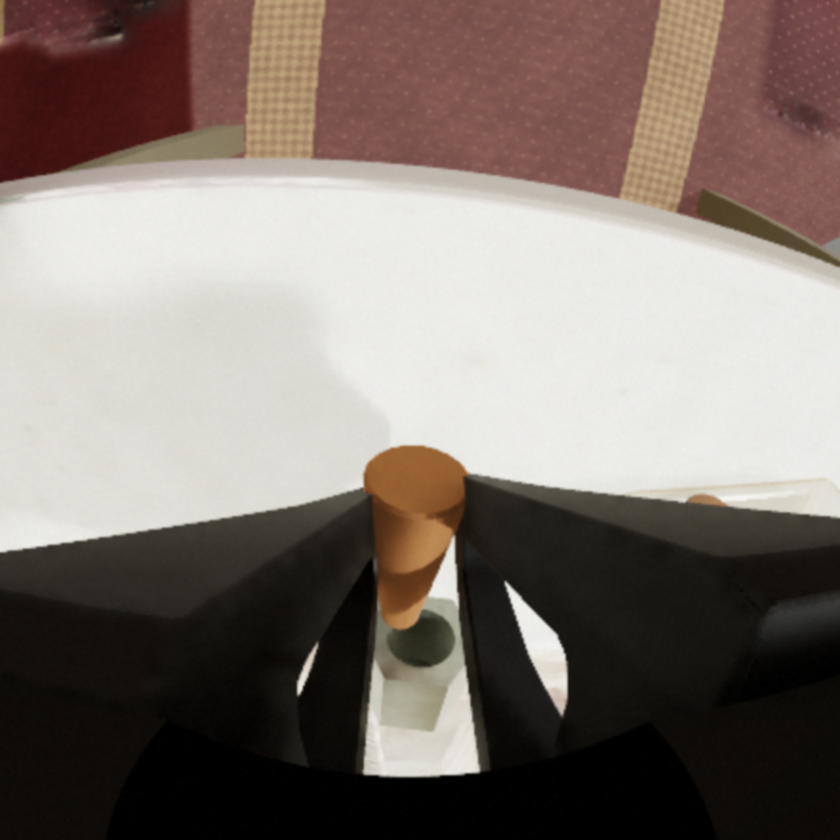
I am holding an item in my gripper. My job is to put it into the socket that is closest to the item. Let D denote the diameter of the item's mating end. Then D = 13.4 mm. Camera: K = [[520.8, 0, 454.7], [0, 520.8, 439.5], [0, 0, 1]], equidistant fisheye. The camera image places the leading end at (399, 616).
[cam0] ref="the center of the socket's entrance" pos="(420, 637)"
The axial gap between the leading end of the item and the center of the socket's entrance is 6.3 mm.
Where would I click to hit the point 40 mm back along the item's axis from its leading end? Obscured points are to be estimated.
(418, 476)

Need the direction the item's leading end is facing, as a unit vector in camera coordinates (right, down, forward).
[-0.15, 0.79, 0.60]

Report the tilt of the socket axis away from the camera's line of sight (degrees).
31 degrees

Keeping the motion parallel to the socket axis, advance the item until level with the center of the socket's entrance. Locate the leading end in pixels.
(397, 632)

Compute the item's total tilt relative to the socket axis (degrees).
0 degrees
